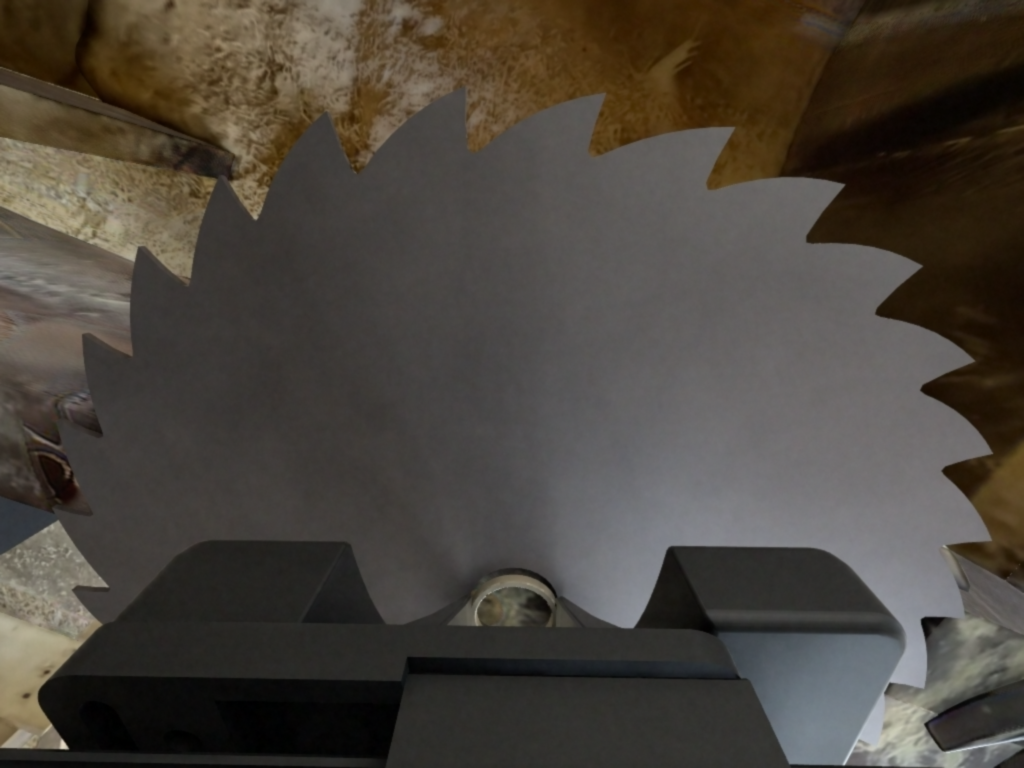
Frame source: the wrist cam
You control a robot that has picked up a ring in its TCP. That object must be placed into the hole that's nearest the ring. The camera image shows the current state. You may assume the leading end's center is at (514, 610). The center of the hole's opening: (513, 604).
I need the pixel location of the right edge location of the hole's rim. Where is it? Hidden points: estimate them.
(558, 604)
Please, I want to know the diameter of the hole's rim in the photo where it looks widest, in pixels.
89 px
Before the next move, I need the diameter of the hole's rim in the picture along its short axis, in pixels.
70 px
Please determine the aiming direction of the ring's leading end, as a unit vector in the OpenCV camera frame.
[0.02, -0.31, 0.95]
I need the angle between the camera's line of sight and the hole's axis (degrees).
45°
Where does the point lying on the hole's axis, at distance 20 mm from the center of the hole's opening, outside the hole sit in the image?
(513, 656)
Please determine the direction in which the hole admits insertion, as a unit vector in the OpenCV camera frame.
[0.01, -0.31, 0.95]
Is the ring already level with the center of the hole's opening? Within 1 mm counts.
yes
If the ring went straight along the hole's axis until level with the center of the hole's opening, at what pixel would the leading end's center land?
(514, 608)
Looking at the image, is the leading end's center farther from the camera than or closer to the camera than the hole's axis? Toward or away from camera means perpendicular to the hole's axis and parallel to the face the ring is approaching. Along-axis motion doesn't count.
farther
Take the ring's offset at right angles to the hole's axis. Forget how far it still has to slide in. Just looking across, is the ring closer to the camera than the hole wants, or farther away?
farther away
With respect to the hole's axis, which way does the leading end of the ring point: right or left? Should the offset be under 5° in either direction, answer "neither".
neither
